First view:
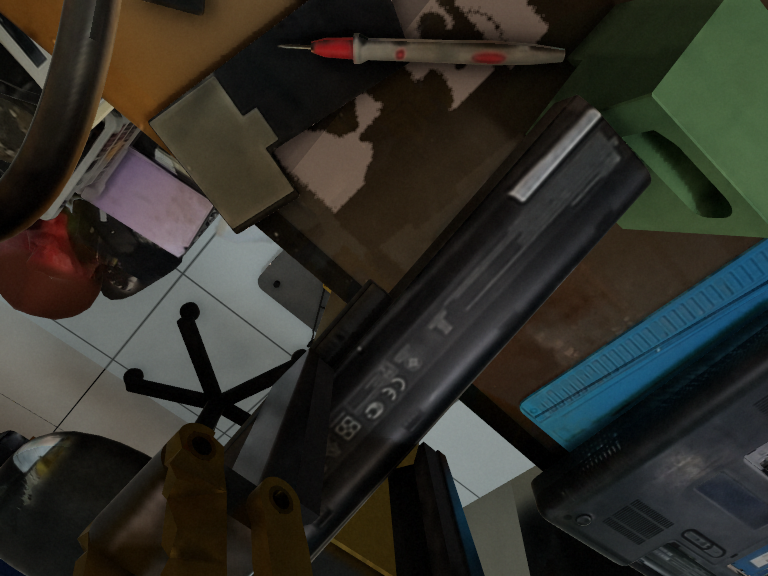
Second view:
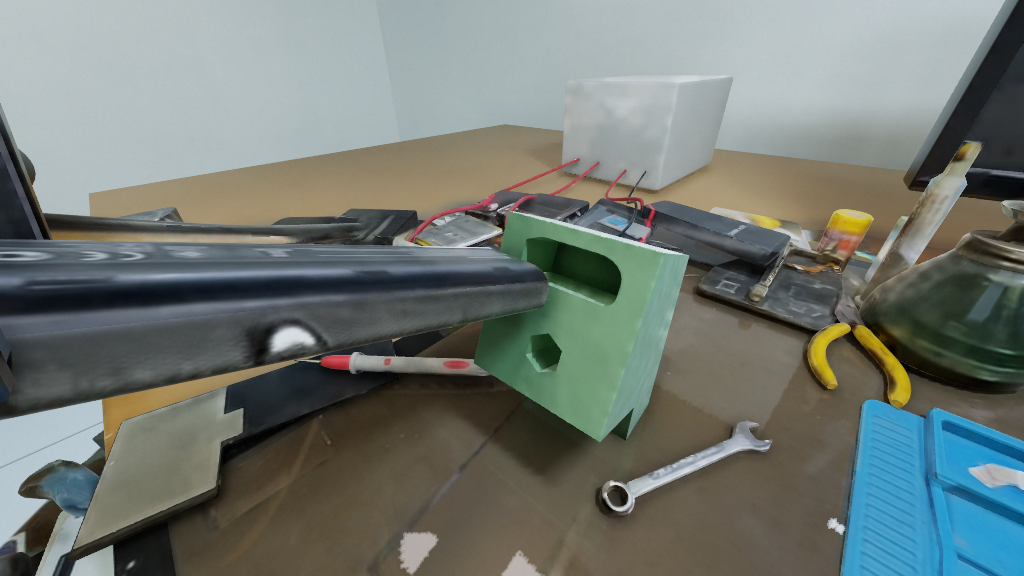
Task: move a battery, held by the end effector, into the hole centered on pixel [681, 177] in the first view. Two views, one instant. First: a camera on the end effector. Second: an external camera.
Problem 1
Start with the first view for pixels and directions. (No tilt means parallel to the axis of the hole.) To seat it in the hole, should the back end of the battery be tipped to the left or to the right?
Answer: right
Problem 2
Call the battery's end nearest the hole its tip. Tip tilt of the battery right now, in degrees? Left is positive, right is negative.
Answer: -4°
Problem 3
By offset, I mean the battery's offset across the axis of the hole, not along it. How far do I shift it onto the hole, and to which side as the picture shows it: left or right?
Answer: 27.6 mm to the right
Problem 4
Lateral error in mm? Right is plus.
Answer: -27.6 mm
